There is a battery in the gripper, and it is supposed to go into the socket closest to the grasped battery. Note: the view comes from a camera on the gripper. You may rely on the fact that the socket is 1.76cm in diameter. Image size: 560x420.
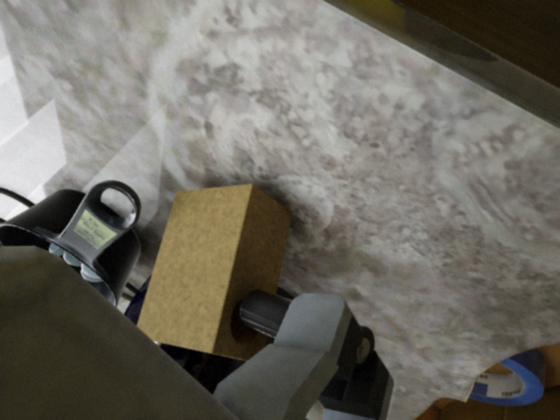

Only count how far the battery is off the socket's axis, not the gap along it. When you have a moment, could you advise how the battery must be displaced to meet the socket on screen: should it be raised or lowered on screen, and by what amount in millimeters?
Lowered, 5 mm

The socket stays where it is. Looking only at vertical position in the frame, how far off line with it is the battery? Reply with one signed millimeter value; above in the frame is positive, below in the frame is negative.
+5 mm

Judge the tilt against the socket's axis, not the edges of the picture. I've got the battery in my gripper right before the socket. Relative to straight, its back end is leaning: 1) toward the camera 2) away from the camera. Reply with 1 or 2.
1

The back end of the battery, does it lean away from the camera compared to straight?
No

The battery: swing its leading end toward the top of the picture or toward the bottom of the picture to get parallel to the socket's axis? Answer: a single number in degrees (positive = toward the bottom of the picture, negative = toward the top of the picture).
10

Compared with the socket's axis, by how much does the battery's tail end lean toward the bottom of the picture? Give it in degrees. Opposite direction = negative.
10
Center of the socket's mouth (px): (246, 320)
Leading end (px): (253, 307)
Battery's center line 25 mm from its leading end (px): (302, 326)
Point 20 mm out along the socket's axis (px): (290, 326)
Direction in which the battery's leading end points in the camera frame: [-0.69, -0.10, 0.72]
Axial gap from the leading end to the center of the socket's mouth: 2 mm
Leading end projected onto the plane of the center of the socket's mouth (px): (249, 306)
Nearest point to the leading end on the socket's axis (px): (250, 321)
